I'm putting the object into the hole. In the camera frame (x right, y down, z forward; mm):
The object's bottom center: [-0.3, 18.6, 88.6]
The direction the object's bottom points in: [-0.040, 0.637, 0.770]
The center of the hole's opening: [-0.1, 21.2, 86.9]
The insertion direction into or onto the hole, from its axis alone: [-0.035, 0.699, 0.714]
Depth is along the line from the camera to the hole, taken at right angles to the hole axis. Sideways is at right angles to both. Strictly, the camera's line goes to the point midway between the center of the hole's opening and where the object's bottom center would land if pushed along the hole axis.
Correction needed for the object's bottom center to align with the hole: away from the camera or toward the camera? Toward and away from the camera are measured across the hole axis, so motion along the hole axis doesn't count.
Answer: Toward

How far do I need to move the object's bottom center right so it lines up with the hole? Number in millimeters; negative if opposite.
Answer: 0.3

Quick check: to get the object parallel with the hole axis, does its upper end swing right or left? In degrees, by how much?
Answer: Left, 1 deg

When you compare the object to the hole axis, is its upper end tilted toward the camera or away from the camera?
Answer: Toward
